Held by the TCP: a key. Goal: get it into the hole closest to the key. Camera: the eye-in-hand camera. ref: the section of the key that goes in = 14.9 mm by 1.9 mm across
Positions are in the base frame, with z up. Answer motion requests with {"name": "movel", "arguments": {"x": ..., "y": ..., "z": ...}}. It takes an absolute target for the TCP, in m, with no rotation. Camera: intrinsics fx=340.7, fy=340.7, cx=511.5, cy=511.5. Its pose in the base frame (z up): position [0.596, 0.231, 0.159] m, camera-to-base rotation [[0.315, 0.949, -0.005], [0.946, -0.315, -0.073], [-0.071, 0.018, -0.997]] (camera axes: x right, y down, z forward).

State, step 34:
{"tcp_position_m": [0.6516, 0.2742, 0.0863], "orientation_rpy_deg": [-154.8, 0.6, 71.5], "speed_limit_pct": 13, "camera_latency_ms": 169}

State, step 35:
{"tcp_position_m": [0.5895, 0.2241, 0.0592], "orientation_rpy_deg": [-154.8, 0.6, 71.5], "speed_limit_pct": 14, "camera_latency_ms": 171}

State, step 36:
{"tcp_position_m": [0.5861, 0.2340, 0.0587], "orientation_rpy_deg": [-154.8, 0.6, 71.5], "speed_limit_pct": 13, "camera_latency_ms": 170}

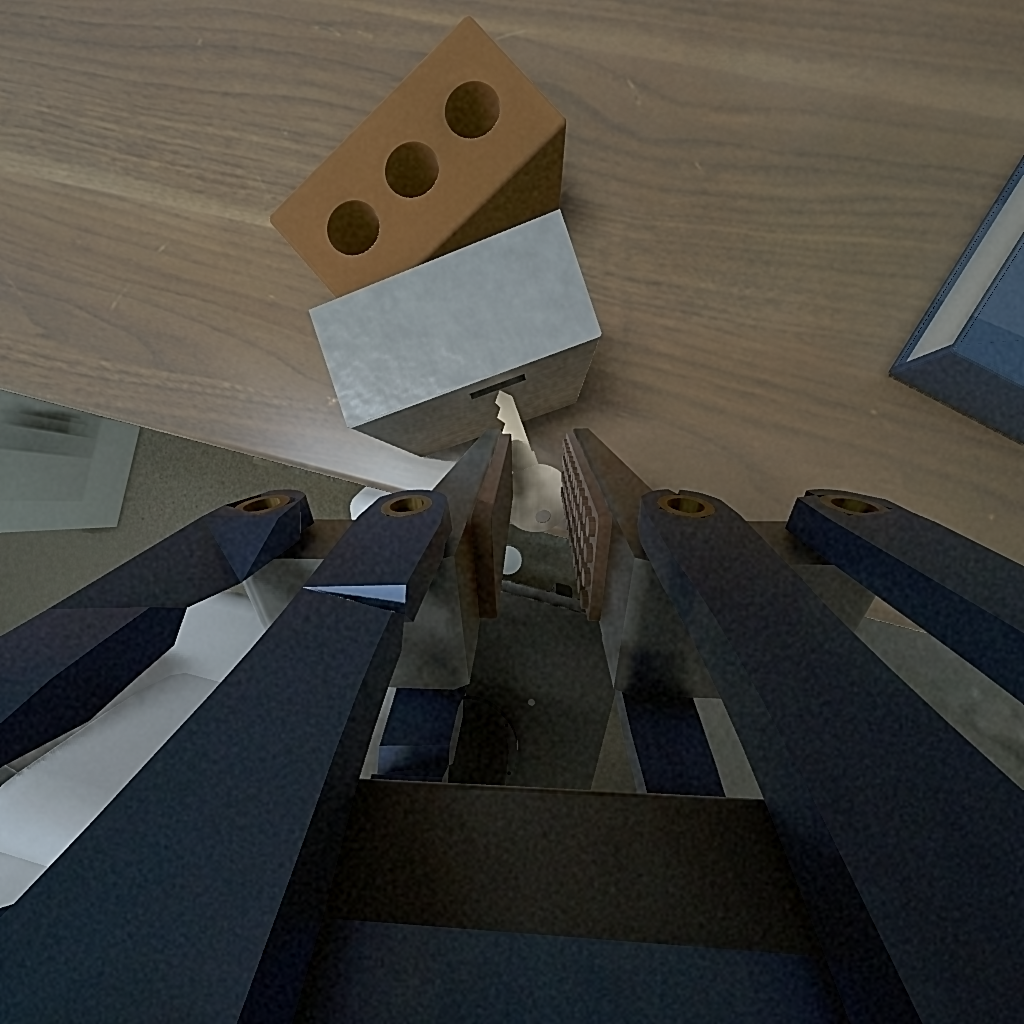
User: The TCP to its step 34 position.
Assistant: {"name": "movel", "arguments": {"x": 0.6516, "y": 0.2742, "z": 0.0863}}

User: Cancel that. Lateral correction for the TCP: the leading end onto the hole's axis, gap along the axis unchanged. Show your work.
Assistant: Now at [0.5861, 0.2340, 0.0587]
Move by [0.0000, -0.0004, 0.0000]
x: 0.5861 + 0.0000 = 0.5861
y: 0.2340 - 0.0004 = 0.2336
z: 0.0587 + 0.0000 = 0.0587
Answer: {"name": "movel", "arguments": {"x": 0.5861, "y": 0.2336, "z": 0.0587}}

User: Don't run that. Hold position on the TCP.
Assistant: {"name": "movel", "arguments": {"x": 0.5861, "y": 0.2340, "z": 0.0587}}
